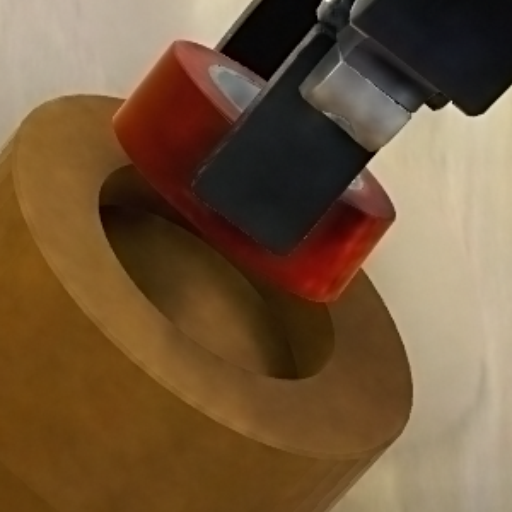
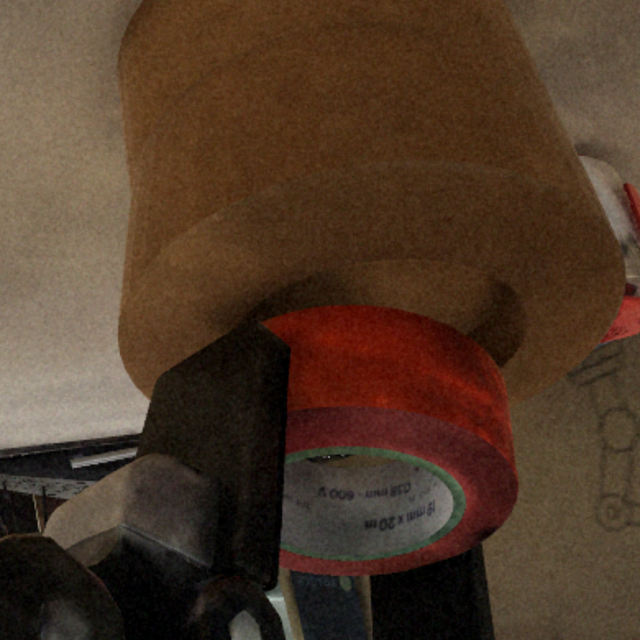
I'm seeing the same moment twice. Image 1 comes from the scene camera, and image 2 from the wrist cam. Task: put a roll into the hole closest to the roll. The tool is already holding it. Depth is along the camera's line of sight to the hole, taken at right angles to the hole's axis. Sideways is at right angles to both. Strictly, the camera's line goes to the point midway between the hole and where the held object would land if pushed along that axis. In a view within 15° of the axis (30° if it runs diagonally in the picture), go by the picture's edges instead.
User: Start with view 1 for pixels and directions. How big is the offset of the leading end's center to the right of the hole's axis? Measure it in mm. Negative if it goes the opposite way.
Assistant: -6.5
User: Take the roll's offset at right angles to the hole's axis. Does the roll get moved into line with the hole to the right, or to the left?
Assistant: right
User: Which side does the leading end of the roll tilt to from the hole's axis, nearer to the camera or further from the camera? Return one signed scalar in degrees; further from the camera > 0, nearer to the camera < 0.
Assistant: -15
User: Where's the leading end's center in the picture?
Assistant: (223, 208)
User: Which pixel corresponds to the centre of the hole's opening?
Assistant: (218, 268)
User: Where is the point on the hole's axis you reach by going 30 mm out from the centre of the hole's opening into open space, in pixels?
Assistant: (314, 156)
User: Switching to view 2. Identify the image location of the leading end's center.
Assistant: (353, 414)
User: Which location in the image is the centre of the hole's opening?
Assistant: (379, 352)
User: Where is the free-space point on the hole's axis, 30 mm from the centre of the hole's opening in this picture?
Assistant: (406, 516)
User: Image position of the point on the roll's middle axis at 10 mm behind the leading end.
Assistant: (353, 462)
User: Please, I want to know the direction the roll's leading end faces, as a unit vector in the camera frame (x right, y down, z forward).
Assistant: [-0.01, -0.75, 0.66]
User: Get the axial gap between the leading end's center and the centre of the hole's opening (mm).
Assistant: 10.2
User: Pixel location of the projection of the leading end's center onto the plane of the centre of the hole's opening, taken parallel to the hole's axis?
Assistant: (346, 363)
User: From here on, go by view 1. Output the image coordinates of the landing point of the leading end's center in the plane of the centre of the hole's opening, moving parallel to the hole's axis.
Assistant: (191, 245)
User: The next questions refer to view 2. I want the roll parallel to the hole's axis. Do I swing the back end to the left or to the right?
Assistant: right
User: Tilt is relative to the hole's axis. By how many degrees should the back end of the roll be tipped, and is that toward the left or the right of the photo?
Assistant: 5°, toward the right.
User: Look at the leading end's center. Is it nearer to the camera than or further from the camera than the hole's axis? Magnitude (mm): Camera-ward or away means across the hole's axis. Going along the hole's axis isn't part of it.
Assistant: 1.9 mm further
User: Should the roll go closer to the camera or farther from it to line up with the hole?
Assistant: Closer
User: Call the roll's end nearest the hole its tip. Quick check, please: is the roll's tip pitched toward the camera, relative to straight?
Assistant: No
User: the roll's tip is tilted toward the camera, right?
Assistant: no
